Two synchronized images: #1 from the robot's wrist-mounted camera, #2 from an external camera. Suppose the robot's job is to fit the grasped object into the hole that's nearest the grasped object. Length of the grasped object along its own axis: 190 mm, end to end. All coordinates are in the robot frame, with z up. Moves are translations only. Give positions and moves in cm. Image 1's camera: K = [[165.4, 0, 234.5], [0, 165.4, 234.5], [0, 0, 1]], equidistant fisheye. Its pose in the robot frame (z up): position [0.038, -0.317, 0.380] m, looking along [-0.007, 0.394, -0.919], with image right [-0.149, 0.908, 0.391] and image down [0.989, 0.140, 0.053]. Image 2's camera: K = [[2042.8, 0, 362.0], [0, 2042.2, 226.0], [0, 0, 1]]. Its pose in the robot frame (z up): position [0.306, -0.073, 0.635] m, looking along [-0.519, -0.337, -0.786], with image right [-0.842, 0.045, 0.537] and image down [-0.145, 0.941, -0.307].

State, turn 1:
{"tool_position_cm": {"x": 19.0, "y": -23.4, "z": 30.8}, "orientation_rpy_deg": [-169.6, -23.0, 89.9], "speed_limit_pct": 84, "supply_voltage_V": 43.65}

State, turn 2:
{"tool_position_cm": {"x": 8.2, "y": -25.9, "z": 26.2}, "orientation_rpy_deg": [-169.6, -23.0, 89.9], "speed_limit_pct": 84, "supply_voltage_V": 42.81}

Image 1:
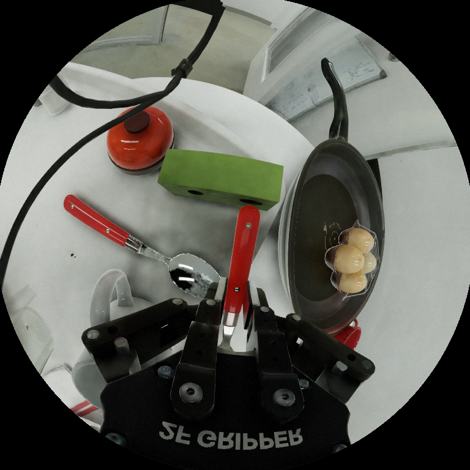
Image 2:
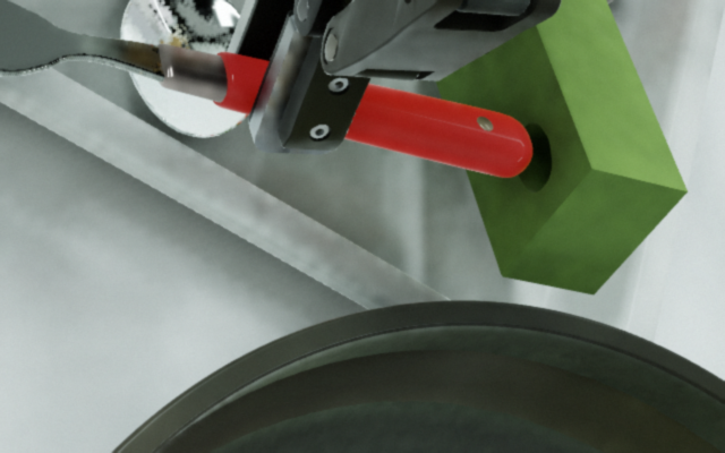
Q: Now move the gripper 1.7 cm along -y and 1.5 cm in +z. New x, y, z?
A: {"x": 8.2, "y": -27.6, "z": 27.7}

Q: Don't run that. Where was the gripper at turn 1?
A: {"x": 19.0, "y": -23.4, "z": 30.8}
